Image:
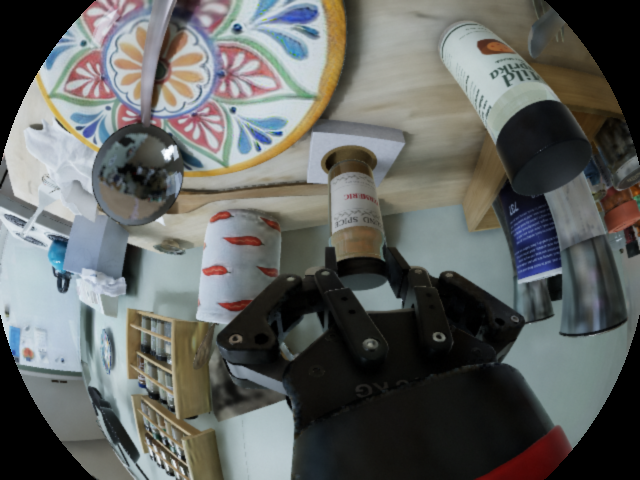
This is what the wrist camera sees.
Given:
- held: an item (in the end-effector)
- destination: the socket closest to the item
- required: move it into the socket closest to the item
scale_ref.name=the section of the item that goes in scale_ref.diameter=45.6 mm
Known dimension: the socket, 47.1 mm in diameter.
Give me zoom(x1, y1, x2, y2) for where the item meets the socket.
zoom(220, 90, 470, 340)
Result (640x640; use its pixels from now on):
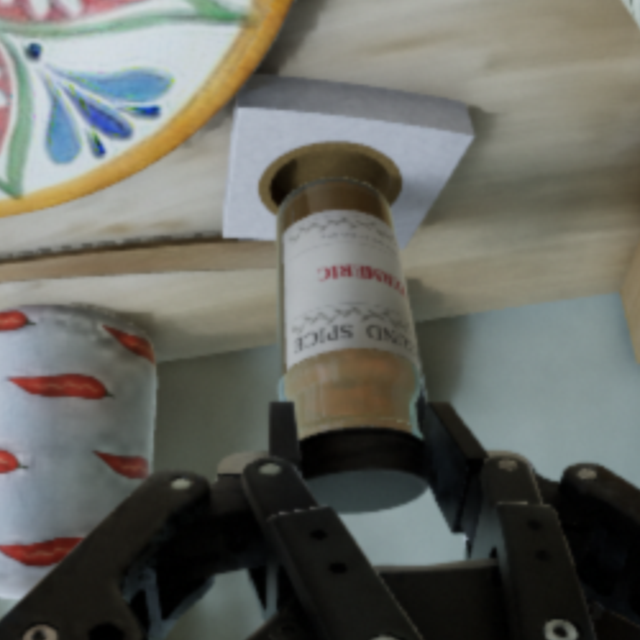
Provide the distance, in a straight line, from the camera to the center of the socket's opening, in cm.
22.9 cm
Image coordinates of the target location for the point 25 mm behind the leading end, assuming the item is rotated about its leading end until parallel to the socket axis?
(338, 272)
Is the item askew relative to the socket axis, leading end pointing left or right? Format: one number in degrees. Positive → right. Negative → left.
-0.8
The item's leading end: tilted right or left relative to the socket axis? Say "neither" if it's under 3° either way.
neither
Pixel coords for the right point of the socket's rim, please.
(390, 184)
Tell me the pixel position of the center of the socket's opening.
(330, 189)
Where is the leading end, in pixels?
(333, 217)
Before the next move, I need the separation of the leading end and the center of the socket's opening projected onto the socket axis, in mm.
7.3
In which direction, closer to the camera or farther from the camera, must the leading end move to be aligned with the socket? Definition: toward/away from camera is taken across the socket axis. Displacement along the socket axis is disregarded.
closer
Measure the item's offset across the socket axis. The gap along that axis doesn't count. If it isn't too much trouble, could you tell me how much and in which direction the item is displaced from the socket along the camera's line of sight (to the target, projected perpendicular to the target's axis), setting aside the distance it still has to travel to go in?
9.1 mm away from the camera
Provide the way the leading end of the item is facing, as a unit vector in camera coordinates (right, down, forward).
[0.01, -0.87, 0.49]
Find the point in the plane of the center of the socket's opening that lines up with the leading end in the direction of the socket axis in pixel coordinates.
(332, 202)
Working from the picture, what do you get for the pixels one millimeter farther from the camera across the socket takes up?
1.5
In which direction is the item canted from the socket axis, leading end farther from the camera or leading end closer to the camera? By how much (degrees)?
10.8° farther
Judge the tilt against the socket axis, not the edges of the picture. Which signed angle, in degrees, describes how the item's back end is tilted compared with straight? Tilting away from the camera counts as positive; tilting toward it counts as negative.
-10.8°
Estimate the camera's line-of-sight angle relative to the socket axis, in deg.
52.6
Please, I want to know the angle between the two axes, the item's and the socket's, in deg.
10.8
